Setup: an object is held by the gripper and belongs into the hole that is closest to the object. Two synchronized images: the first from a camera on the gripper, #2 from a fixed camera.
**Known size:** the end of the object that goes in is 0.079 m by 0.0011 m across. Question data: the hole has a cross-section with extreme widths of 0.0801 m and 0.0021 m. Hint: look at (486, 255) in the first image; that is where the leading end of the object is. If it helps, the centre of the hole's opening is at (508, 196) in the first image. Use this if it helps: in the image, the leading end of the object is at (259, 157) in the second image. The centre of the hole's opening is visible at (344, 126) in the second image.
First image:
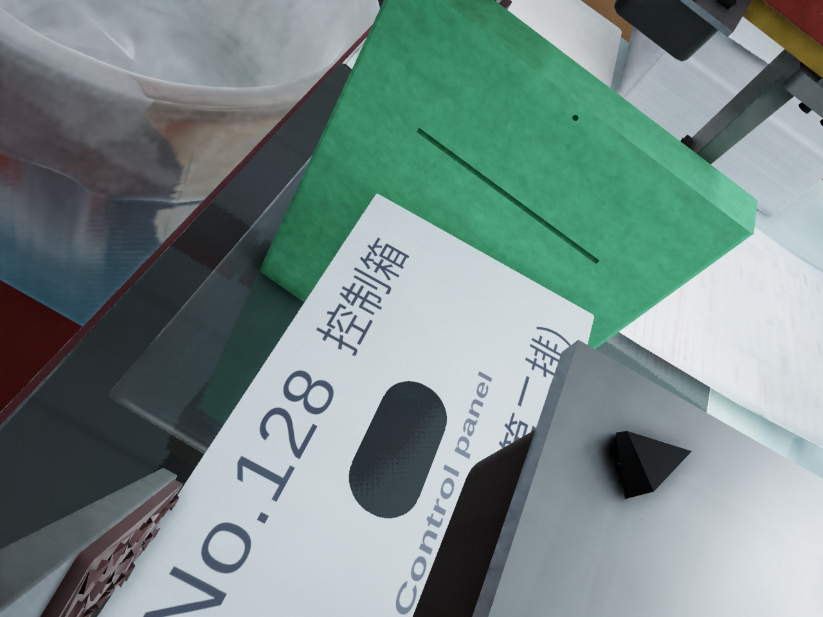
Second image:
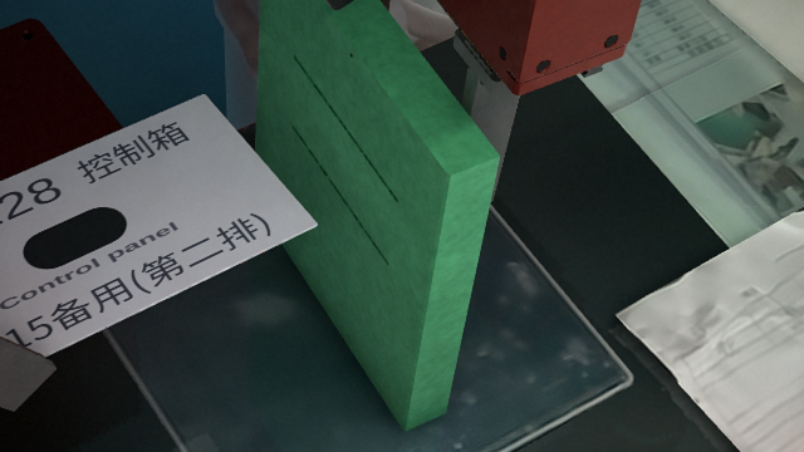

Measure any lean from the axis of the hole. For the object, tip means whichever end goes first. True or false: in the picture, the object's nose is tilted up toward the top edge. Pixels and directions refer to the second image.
True
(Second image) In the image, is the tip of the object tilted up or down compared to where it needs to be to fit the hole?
up
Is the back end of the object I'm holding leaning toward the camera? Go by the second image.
Yes.
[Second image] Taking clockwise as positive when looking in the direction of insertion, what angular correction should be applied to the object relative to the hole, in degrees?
5°
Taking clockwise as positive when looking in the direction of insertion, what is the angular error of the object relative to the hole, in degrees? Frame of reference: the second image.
-5°
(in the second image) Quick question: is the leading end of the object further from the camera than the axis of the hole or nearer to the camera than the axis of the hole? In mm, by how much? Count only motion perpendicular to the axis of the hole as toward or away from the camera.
Nearer, 4.6 mm
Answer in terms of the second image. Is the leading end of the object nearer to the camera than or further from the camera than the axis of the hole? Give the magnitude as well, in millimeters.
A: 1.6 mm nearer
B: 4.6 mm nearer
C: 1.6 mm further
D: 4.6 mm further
B
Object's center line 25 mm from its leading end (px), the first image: (462, 309)
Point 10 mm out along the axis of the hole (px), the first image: (499, 211)
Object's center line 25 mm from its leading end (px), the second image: (200, 184)
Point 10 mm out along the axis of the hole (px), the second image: (320, 135)
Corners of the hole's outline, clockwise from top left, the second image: (294, 54), (397, 199), (397, 203), (294, 58)
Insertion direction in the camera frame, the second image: [0.86, -0.35, 0.37]
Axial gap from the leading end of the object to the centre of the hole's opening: 36.9 mm
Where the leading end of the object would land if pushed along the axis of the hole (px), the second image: (348, 124)
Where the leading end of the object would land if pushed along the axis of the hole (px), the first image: (520, 193)
